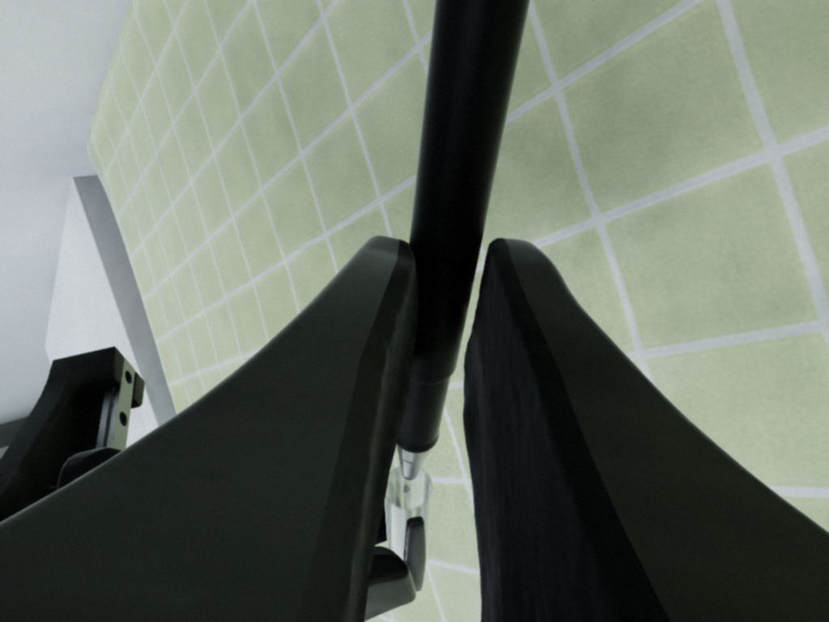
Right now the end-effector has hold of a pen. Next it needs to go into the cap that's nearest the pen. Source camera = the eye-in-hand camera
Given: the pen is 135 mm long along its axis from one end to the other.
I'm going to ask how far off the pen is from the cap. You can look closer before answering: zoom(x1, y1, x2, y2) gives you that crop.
zoom(340, 400, 490, 550)
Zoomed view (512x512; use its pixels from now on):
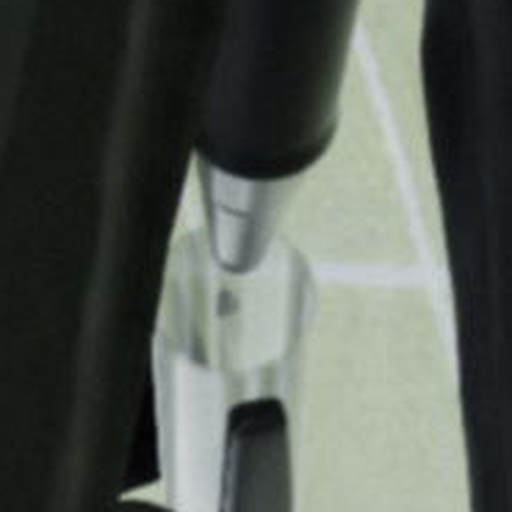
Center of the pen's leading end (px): (237, 251)
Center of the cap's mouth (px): (232, 295)
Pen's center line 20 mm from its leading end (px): (266, 64)
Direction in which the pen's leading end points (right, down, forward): [-0.08, 0.67, 0.73]
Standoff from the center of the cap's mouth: 1.5 mm
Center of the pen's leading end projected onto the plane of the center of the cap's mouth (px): (237, 263)
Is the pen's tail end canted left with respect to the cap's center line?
No
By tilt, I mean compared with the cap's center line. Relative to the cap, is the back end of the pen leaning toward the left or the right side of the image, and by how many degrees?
Toward the right side, 4 degrees
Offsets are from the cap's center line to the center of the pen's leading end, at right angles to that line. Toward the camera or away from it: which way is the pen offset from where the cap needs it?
Away
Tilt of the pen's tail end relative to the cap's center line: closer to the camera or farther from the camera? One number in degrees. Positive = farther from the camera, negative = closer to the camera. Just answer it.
1
